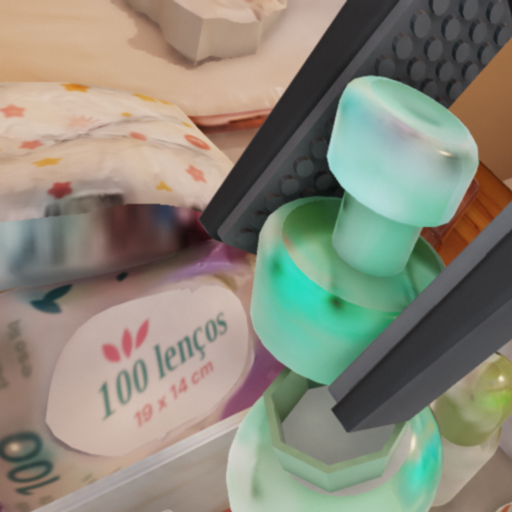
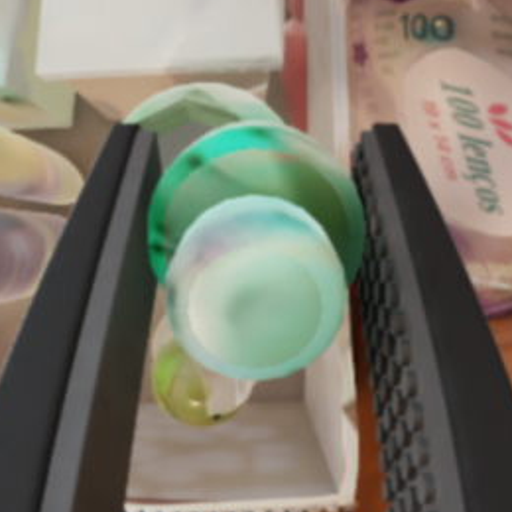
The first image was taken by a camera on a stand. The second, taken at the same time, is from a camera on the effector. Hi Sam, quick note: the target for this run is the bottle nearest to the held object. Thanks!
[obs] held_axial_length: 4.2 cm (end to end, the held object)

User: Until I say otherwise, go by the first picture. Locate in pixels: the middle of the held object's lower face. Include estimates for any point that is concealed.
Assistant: (344, 321)

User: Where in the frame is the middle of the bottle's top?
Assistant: (340, 402)

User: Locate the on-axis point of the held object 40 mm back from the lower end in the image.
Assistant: (415, 127)

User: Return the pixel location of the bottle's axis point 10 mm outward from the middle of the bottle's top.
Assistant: (339, 377)

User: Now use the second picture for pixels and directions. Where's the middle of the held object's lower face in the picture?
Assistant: (255, 213)

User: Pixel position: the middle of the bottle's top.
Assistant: (189, 168)

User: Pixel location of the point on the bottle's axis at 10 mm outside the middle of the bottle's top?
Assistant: (183, 162)

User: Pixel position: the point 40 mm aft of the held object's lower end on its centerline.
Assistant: (255, 302)

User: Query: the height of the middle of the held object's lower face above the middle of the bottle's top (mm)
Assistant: 5.7 mm

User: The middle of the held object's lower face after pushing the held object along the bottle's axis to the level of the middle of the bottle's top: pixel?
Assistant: (255, 214)

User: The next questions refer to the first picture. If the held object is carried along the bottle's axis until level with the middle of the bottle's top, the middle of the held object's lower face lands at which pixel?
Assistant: (344, 337)

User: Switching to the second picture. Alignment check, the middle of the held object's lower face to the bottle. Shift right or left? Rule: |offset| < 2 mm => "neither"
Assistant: Left

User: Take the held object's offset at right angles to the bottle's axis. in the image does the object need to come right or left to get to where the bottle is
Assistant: left

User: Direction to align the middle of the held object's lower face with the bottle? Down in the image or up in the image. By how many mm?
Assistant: Up, 8.8 mm

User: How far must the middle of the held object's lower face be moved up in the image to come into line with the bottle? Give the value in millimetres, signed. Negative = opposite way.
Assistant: 8.8

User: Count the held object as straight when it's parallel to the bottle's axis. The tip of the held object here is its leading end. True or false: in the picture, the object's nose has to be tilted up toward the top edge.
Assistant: False

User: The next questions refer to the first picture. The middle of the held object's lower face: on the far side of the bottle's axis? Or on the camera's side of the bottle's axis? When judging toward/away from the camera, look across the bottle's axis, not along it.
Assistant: Far side

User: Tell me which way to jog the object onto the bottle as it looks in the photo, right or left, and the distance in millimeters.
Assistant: Left, 1.2 millimeters
